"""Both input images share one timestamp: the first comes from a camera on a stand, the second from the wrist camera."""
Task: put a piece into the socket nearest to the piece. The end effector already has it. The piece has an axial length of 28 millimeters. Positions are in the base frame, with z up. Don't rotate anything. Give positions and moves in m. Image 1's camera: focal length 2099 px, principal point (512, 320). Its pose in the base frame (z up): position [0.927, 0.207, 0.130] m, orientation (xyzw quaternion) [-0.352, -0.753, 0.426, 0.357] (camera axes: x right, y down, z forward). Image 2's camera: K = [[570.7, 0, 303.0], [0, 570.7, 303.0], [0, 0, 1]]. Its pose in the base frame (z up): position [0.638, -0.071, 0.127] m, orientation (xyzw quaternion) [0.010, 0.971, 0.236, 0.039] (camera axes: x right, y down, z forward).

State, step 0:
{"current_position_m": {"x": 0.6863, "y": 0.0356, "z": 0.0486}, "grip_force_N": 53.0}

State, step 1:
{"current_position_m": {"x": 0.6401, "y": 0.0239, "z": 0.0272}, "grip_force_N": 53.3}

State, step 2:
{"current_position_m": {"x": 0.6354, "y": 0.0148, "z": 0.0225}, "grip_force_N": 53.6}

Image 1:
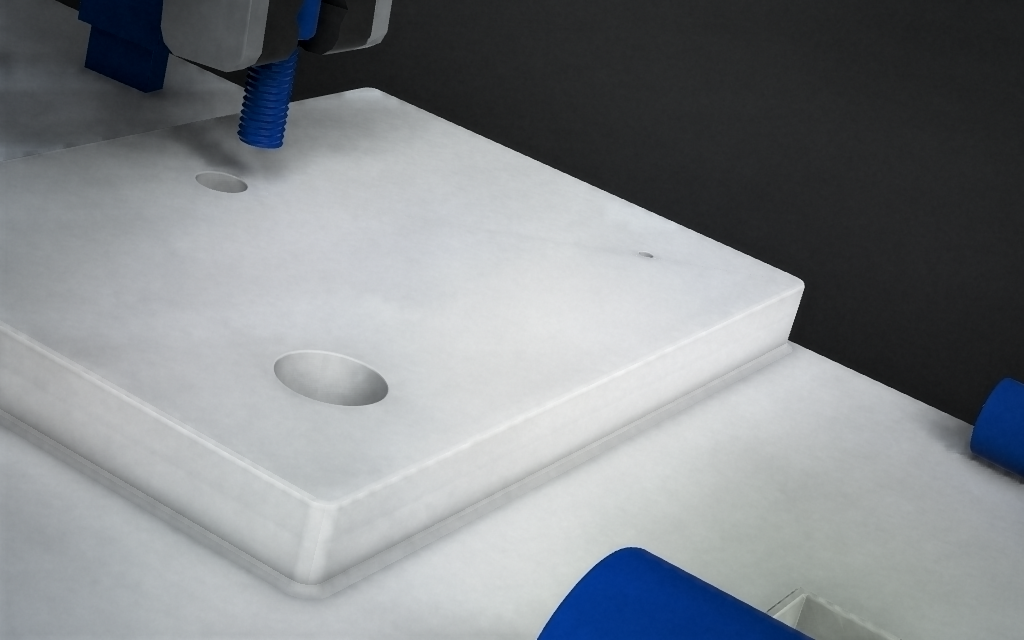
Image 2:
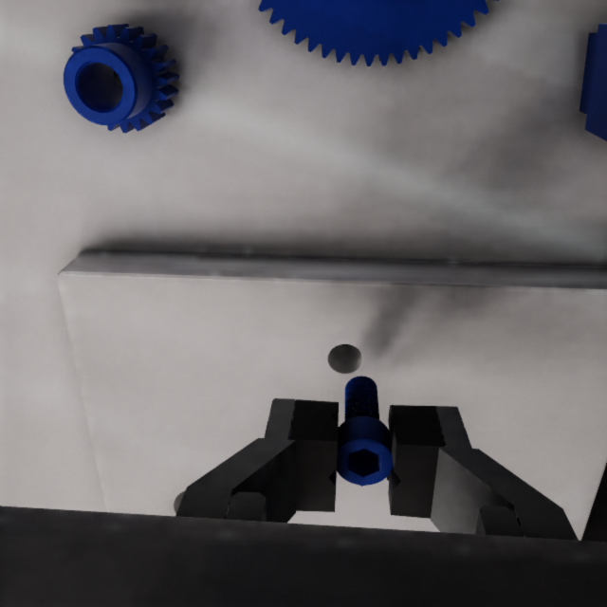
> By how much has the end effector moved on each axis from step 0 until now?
{"x": -0.0509, "y": -0.0208, "z": -0.0261}

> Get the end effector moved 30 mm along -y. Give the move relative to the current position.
{"x": 0.0000, "y": -0.0300, "z": 0.0000}

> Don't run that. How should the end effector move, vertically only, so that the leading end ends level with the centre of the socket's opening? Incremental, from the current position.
{"x": 0.0000, "y": 0.0000, "z": -0.0084}
